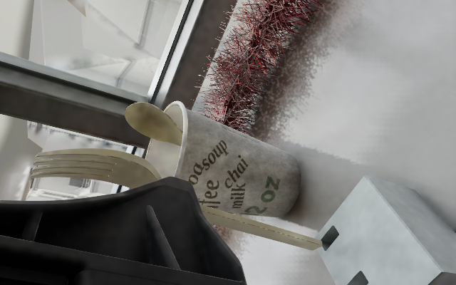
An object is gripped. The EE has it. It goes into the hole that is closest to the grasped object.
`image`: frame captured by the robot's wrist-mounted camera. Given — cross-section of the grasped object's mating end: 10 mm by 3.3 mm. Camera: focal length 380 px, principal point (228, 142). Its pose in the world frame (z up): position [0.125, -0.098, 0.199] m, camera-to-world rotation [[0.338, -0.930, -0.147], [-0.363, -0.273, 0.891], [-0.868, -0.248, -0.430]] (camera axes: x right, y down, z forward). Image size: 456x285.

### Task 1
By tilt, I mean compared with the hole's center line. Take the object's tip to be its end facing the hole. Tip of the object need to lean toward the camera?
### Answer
No
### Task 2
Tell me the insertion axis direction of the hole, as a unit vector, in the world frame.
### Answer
[0.00, 0.00, -1.00]
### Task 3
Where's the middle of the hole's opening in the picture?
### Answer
(329, 237)
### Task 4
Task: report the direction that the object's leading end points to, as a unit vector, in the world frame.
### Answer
[-0.06, -0.08, -0.99]
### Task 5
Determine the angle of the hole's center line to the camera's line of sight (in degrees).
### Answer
47
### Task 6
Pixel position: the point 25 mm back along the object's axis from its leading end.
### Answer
(280, 235)
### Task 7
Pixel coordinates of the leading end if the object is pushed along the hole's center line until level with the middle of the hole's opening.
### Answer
(327, 247)
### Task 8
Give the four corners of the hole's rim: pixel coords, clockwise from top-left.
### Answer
(333, 224), (339, 234), (325, 251), (319, 241)
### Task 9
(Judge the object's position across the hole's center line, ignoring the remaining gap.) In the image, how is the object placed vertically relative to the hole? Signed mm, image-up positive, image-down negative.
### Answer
-5.4 mm
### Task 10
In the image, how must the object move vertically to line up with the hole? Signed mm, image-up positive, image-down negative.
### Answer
+5.4 mm
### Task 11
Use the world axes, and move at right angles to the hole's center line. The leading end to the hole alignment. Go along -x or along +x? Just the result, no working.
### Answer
+x
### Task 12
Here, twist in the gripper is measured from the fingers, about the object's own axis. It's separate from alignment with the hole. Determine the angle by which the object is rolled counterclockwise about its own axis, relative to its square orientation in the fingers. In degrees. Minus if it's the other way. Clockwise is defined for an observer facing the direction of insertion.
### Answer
-24
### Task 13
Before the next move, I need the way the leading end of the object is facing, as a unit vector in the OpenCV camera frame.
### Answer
[0.87, 0.33, 0.36]
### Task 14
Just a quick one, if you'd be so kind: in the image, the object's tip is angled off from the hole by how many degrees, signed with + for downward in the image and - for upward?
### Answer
+5°
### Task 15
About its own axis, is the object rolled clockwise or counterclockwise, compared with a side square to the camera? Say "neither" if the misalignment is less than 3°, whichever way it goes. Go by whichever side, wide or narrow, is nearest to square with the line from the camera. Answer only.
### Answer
counterclockwise
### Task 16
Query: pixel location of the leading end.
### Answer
(317, 245)
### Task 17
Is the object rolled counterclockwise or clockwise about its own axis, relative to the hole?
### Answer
clockwise
